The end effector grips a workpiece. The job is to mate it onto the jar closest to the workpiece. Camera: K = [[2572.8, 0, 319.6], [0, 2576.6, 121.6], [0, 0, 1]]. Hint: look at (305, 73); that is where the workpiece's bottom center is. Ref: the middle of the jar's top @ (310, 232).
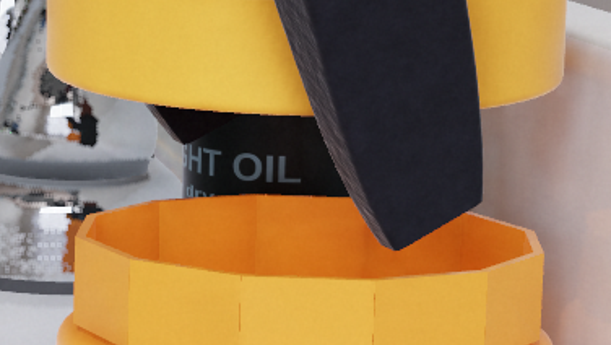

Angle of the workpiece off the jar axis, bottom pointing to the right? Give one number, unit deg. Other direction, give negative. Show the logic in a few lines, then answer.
Bottom at (305, 73)
10 mm back along its center line: (306, 4)
If it were straight, that would be at (307, 4)
The difference has a component of 0.9 px to the left
At about 7.0 px/mm, that's 0.9 / 7.0 = 0.1 mm
Its tail end leans asin(0.1 / 10) = 1° that way, so its bottom points to the right
=> 1
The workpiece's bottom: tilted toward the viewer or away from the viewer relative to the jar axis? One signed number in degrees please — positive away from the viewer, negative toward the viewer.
2
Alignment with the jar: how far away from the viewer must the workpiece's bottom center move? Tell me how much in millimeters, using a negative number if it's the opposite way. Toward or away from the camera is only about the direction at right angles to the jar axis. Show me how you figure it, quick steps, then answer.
Bottom at (305, 73), jar at (310, 232)
Gap along the axis ≈ 21.8 mm
Pushed straight on, it lands at (299, 223)
Its miss has a component of 9.2 px away from the viewer
Scale that way ≈ 1.24 px/mm
Offset = 9.2 / 1.24 = 7.4 mm
=> -7.4
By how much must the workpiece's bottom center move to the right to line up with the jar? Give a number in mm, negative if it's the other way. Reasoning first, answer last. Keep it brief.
Bottom at (305, 73), jar at (310, 232)
Gap along the axis ≈ 21.8 mm
Pushed straight on, it lands at (299, 223)
Its miss has a component of 11.1 px to the left
Scale that way ≈ 6.98 px/mm
Offset = 11.1 / 6.98 = 1.6 mm
=> 1.6
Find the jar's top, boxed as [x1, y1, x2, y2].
[78, 193, 543, 279]
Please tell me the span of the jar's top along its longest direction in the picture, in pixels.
466 px
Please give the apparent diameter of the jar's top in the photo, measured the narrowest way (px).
84 px
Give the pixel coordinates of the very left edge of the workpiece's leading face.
(47, 67)
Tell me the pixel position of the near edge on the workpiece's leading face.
(302, 117)
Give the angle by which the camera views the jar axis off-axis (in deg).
80°
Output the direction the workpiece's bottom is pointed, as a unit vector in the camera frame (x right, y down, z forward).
[-0.03, 0.98, 0.17]
